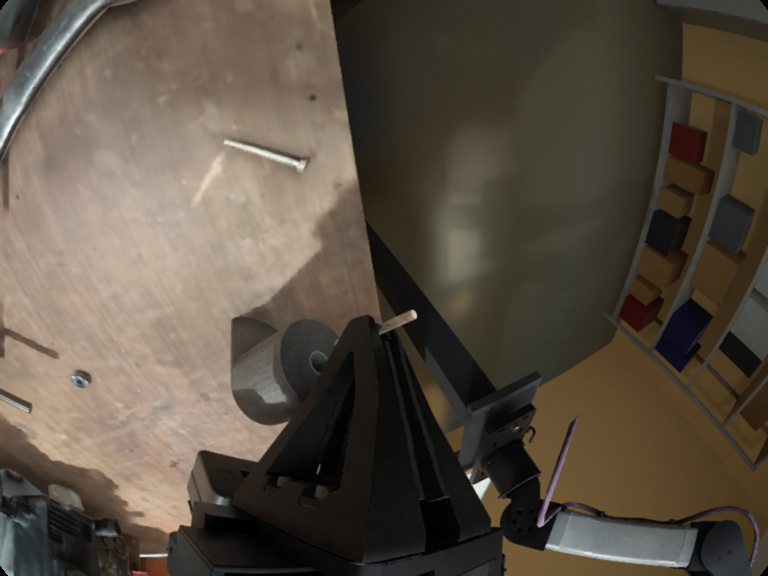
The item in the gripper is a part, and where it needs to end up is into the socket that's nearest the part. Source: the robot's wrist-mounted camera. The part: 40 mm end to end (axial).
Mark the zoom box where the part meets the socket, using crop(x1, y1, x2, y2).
crop(280, 310, 380, 410)
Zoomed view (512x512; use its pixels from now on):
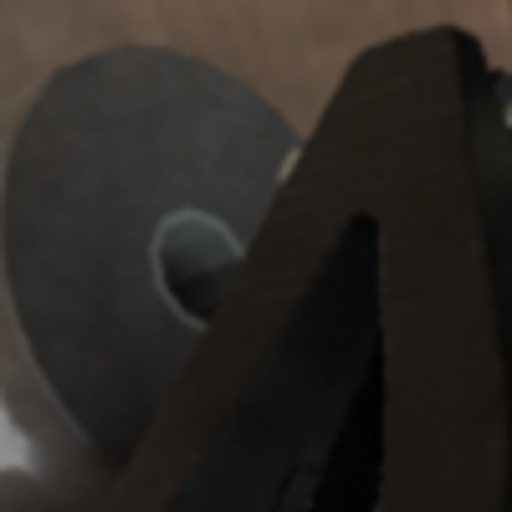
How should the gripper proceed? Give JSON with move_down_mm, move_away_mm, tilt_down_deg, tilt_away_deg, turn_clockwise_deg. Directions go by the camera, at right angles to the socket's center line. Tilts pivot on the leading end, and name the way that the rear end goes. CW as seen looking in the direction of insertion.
{"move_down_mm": 2.6, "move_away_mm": 1.7, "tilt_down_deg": -1, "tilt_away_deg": 7, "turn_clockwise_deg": 0}
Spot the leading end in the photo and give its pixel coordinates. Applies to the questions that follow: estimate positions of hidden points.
(309, 188)
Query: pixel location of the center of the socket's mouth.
(203, 271)
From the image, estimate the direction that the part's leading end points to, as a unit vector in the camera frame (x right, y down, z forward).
[-0.70, 0.39, 0.60]
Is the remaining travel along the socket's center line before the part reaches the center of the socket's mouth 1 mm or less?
No
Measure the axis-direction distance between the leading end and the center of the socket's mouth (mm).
17 mm
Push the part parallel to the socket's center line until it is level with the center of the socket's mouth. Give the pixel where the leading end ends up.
(178, 250)
